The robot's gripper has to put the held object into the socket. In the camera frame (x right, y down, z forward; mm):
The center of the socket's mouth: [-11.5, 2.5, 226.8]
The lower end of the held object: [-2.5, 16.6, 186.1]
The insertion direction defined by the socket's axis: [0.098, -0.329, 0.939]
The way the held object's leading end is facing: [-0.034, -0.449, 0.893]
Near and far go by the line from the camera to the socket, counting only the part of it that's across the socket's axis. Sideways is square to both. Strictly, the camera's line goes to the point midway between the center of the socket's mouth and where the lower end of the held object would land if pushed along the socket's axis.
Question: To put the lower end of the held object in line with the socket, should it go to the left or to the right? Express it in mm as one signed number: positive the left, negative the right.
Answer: 12.5
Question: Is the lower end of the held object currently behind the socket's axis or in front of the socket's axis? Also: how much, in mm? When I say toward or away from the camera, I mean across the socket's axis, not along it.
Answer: 4.3 mm in front
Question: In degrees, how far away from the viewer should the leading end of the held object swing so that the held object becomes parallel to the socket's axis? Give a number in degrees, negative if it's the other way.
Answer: 5
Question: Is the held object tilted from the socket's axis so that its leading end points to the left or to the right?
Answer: Left
